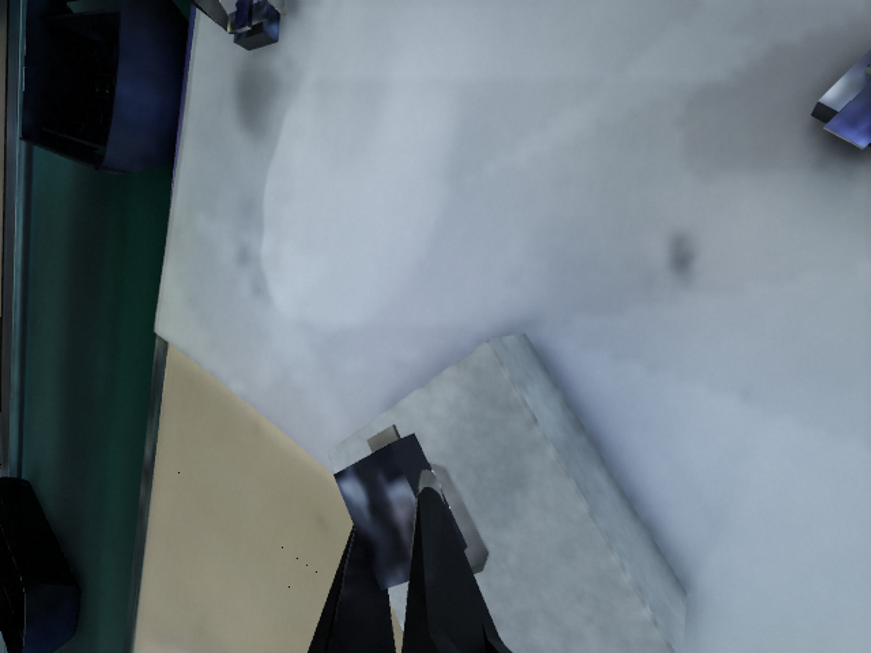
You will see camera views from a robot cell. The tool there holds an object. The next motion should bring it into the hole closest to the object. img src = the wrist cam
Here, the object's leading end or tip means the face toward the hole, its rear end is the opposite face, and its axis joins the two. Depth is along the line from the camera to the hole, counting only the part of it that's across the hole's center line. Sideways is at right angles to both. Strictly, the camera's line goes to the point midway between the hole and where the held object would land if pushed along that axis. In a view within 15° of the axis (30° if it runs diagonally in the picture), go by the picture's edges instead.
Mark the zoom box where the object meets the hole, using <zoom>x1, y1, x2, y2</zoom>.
<zoom>300, 223, 730, 653</zoom>
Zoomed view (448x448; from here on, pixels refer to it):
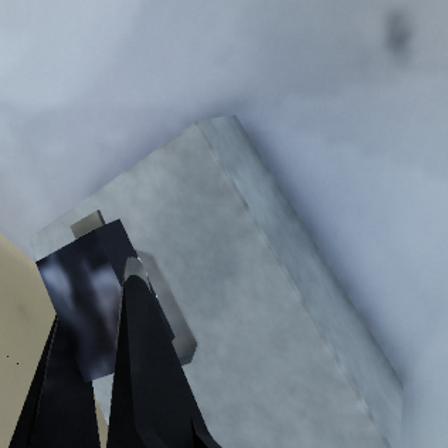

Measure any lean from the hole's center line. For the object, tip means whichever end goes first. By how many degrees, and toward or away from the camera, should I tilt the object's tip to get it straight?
3.1 degrees, toward the camera.

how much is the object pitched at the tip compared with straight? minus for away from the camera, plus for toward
-3.1°
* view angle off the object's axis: 39.7°
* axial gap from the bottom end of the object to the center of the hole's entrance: 31 mm

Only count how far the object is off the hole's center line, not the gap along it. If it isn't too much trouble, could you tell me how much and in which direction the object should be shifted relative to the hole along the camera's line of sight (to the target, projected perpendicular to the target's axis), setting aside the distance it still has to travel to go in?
25 mm away from the camera

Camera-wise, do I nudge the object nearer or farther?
farther
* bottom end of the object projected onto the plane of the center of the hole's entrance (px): (186, 242)

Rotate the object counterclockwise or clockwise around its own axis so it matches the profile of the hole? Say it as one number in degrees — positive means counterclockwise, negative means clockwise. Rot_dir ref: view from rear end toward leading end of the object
+2.1

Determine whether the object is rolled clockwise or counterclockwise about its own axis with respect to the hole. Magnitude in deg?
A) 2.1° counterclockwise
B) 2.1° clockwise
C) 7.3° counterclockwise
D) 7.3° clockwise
B
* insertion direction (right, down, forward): [0.55, -0.04, 0.83]
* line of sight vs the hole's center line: 41.7°

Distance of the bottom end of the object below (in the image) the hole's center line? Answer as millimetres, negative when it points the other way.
-9

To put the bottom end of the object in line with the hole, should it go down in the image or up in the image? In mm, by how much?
down, 9 mm
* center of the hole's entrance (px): (149, 308)

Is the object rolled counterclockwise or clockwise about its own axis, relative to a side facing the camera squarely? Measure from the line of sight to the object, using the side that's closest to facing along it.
clockwise
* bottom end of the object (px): (123, 284)
